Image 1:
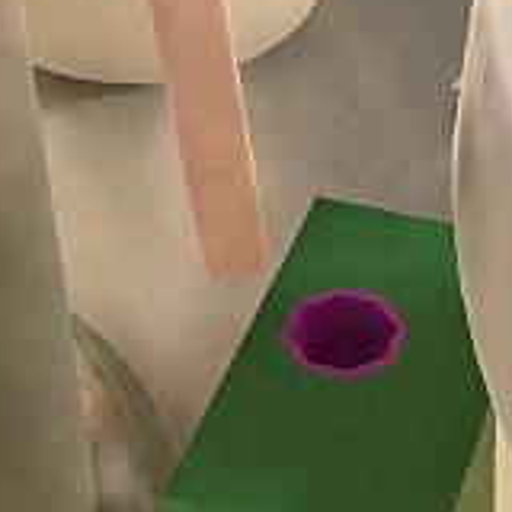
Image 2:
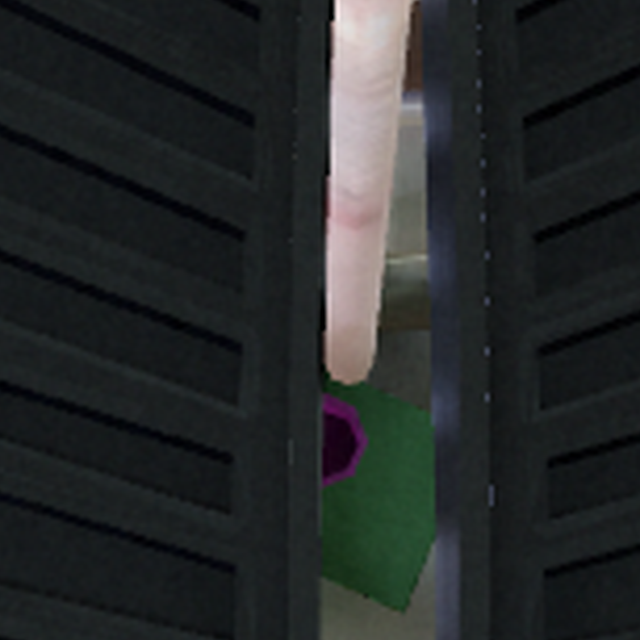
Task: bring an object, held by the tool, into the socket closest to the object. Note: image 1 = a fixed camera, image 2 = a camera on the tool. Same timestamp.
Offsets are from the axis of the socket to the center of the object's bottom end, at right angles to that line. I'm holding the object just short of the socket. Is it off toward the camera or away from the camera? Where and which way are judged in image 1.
It's off away from the camera.
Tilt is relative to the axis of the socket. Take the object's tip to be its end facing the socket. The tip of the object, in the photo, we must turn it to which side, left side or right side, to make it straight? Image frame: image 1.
left
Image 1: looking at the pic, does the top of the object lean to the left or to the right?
left
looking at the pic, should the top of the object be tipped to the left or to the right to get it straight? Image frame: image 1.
right
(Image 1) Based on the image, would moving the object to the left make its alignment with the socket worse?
Yes
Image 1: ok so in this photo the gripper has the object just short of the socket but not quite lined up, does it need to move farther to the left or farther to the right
farther to the right
